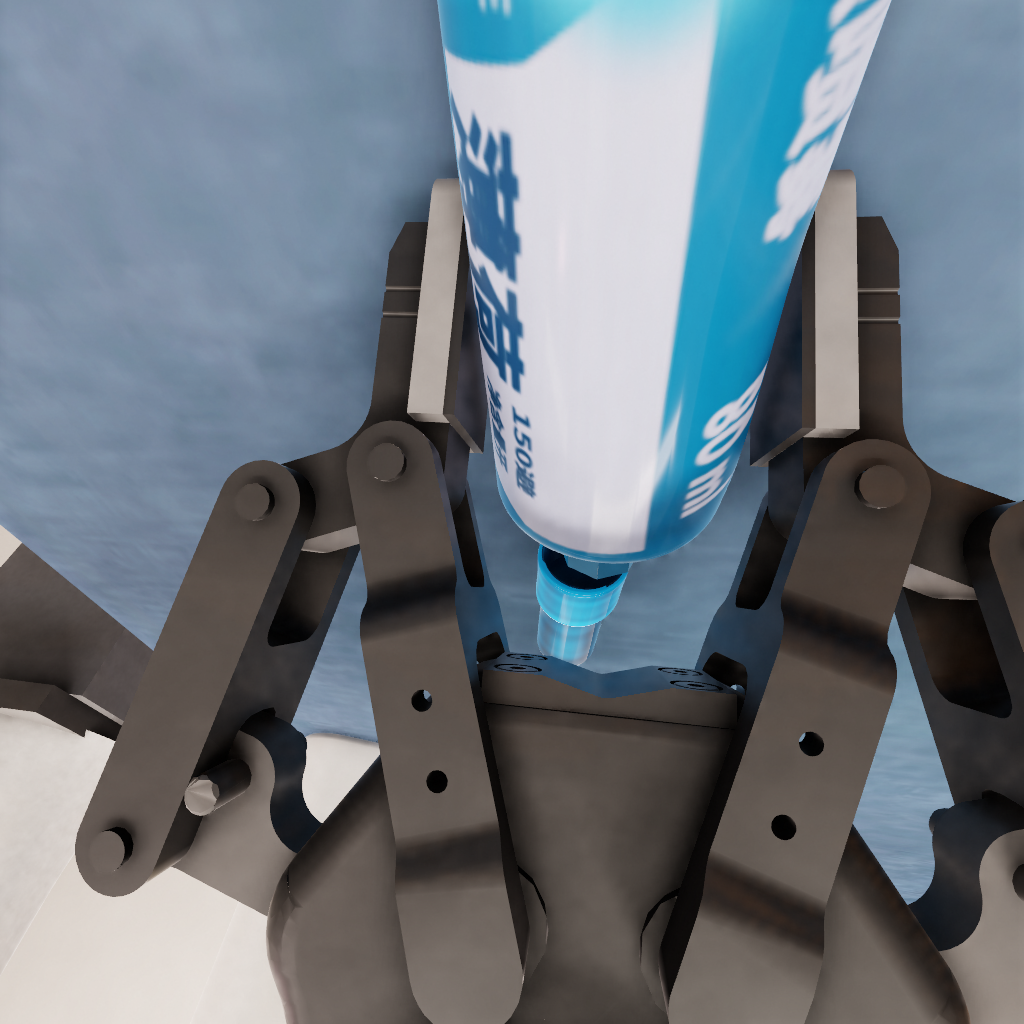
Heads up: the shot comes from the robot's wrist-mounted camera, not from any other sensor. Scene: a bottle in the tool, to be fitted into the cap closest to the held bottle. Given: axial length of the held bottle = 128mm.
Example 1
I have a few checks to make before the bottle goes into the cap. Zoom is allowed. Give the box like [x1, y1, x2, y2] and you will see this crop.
[380, 310, 800, 730]
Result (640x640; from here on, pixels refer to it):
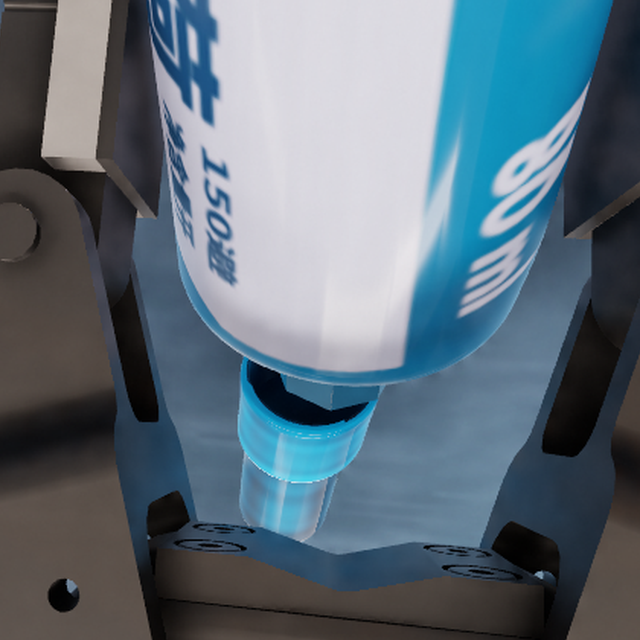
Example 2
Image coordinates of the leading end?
(334, 359)
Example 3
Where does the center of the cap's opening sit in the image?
(311, 371)
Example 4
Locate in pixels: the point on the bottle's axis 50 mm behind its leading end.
(360, 84)
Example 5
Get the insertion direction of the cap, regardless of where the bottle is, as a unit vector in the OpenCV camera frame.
[-0.02, 0.64, 0.77]
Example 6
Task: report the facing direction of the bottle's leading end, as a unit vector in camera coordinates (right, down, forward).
[0.06, 0.64, 0.76]
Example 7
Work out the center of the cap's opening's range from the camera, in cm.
13.8 cm
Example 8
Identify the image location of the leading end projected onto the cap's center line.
(316, 346)
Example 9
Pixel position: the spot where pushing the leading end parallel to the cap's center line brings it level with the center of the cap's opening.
(328, 383)
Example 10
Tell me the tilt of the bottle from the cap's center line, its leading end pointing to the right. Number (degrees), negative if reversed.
+5
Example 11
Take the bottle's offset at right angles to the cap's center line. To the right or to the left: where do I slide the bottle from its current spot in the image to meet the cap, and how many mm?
To the left, 3 mm
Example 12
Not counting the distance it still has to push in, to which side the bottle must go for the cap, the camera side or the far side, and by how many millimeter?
To the far side, 2 mm.
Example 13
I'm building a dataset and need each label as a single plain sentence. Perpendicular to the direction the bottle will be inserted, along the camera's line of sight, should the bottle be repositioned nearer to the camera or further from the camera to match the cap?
It should be repositioned further from the camera.
